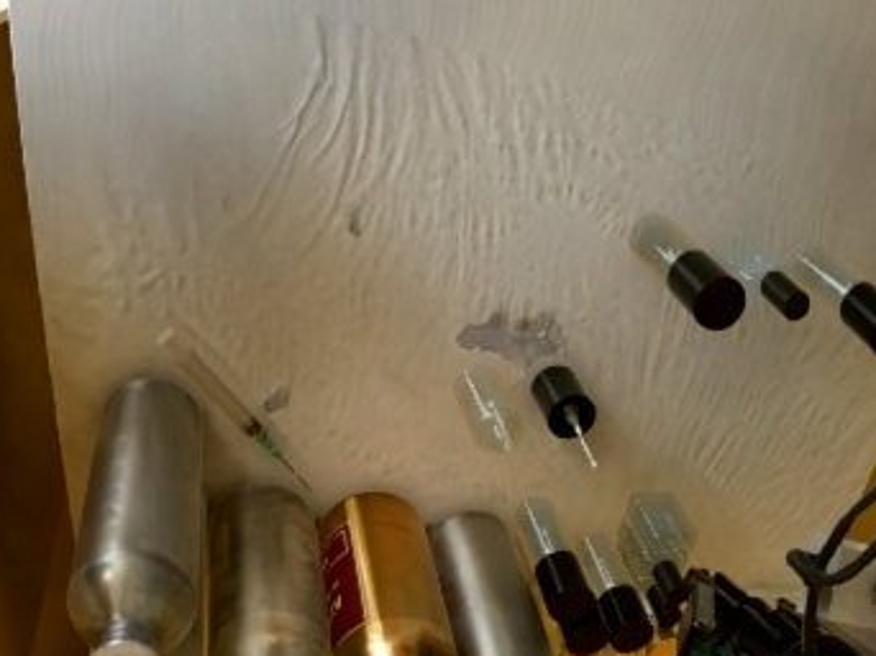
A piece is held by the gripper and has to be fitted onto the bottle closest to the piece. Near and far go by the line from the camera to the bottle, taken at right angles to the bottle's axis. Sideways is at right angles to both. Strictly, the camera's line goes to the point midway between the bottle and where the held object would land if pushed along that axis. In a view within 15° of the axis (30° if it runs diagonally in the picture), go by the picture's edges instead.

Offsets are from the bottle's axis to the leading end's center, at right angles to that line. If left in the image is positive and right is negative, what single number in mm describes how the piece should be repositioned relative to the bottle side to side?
+4 mm
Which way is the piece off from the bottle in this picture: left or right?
right
